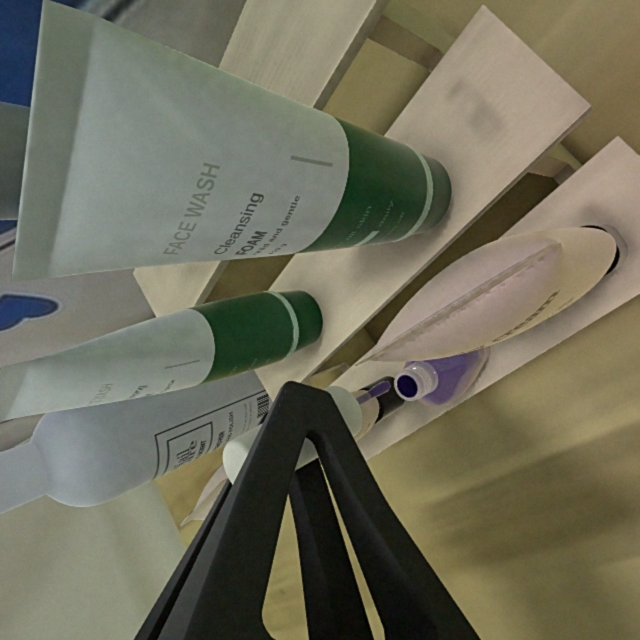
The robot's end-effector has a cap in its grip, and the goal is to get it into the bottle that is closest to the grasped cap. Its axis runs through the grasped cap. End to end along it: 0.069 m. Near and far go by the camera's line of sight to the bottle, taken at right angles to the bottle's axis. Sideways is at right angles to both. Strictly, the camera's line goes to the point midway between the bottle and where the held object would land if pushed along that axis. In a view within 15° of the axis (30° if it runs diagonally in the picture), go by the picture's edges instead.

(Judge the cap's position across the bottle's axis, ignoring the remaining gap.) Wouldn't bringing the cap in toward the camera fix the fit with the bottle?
No
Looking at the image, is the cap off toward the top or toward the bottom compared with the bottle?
It's off toward the top of the image.
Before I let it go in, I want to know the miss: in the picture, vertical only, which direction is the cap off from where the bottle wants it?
Up
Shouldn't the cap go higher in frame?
No
